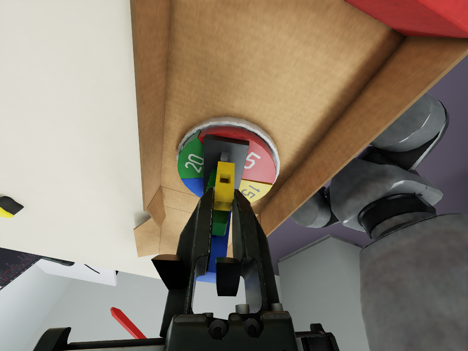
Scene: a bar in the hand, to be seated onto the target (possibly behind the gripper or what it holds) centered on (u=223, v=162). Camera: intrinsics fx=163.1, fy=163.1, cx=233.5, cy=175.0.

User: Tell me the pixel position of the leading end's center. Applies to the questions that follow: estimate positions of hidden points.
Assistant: (225, 167)

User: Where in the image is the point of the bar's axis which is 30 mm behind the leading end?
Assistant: (223, 196)

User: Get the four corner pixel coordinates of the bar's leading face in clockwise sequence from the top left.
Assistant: (218, 161), (234, 163), (232, 174), (216, 172)

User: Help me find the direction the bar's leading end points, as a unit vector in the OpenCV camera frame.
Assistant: [0.02, -0.74, 0.68]

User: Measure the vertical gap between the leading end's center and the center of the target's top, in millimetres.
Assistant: 2.5 mm

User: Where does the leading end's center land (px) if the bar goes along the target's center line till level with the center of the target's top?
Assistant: (225, 166)

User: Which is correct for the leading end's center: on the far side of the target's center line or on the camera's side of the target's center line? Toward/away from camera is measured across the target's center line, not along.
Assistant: Far side

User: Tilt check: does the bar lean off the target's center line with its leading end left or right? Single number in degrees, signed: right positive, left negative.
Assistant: -4

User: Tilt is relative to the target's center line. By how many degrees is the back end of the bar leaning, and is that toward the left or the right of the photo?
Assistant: 4°, toward the right.

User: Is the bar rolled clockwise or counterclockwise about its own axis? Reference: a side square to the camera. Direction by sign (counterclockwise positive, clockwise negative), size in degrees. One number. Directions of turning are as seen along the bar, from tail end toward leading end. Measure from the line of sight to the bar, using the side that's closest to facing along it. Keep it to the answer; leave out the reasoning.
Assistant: -3
